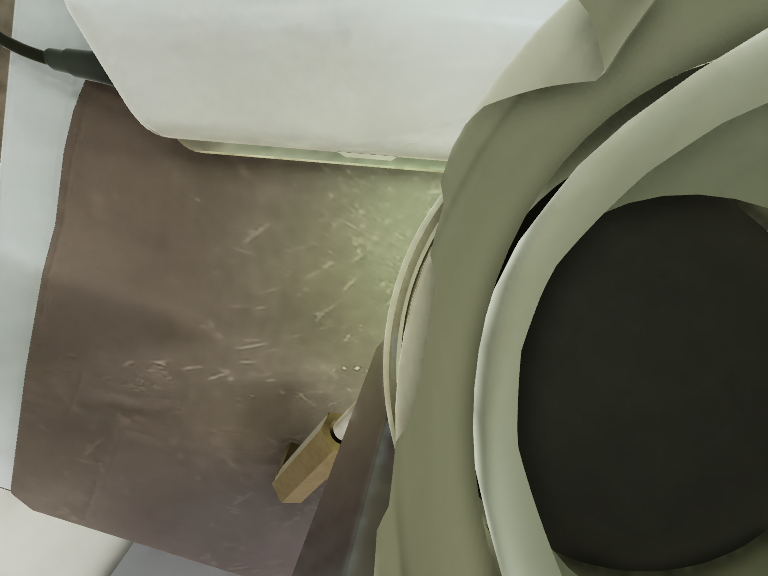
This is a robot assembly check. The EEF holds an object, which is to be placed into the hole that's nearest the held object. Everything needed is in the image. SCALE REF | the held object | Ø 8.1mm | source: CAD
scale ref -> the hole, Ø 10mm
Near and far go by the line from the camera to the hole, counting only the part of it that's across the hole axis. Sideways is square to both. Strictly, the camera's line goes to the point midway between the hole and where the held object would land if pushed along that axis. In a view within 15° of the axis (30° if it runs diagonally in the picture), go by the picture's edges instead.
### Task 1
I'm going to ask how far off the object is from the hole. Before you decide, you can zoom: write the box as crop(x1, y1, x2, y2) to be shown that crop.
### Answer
crop(280, 380, 380, 480)
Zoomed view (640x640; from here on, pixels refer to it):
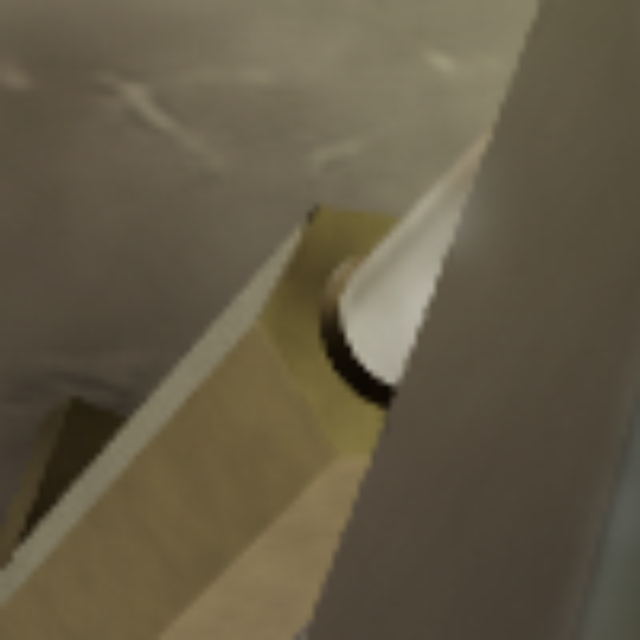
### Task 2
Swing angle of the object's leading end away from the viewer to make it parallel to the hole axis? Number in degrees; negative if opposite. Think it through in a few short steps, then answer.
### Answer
If it were straight, the object would be seen about 38° from end-on
It's seen about 39° from end-on
Its tail end leans 39 - 38 = 1° away from the viewer, so its leading end points toward the viewer
Answer: 1
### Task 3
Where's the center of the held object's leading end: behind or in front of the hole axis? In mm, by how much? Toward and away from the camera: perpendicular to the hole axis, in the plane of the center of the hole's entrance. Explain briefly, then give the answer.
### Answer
Leading end at [398, 328], hole at [395, 331]
Gap along the axis ≈ 6.4 mm
Pushed straight in, it lands at [348, 380]
Its miss has a component of 66.9 px toward the viewer
Scale that way ≈ 14.42 px/mm
Offset = 66.9 / 14.42 = 4.6 mm
Answer: In front, 4.6 mm
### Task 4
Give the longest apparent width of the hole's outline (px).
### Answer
171 px
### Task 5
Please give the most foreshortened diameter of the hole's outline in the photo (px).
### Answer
137 px
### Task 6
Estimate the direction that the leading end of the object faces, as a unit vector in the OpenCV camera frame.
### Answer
[-0.53, 0.69, 0.50]
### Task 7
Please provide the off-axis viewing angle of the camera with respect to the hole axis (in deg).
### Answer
38°
